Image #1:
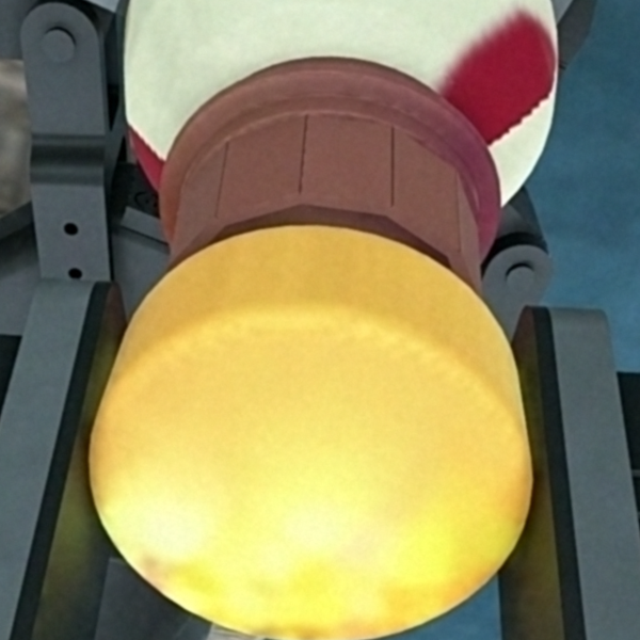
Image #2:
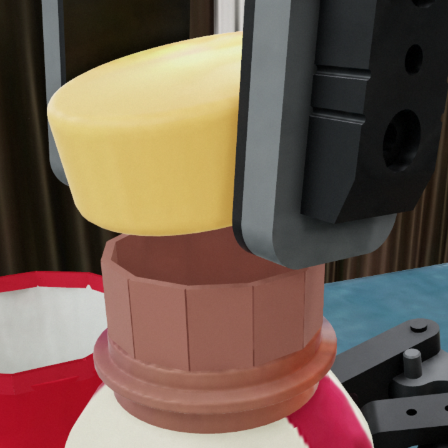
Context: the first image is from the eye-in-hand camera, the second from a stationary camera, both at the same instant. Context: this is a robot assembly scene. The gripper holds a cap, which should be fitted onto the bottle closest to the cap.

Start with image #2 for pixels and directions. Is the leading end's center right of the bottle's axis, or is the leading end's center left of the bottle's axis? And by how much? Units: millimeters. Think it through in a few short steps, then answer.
Leading end at (208, 181), bottle at (214, 245)
Gap along the axis ≈ 9.7 mm
Pushed straight on, it lands at (210, 244)
Its miss has a component of 4.1 px left
Scale that way ≈ 6.68 px/mm
Offset = 4.1 / 6.68 = 0.6 mm
Answer: 0.6 mm left

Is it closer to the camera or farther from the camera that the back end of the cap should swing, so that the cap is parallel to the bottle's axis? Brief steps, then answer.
Leading end at (208, 181)
10 mm back along its center line: (194, 113)
If it were straight, that would be at (207, 110)
The difference has a component of 1.4 px closer to the camera
At about 1.13 px/mm, that's 1.4 / 1.13 = 1.2 mm
Its back end leans asin(1.2 / 10) = 7° that way, so its leading end points farther from the camera
Answer: farther
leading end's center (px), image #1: (318, 390)
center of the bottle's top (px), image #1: (319, 321)
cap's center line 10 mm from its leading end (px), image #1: (314, 456)
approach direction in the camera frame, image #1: [0.09, -0.78, 0.62]
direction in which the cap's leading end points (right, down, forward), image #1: [0.08, -0.62, 0.78]
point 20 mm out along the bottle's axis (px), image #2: (211, 107)
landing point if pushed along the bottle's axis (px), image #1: (324, 319)
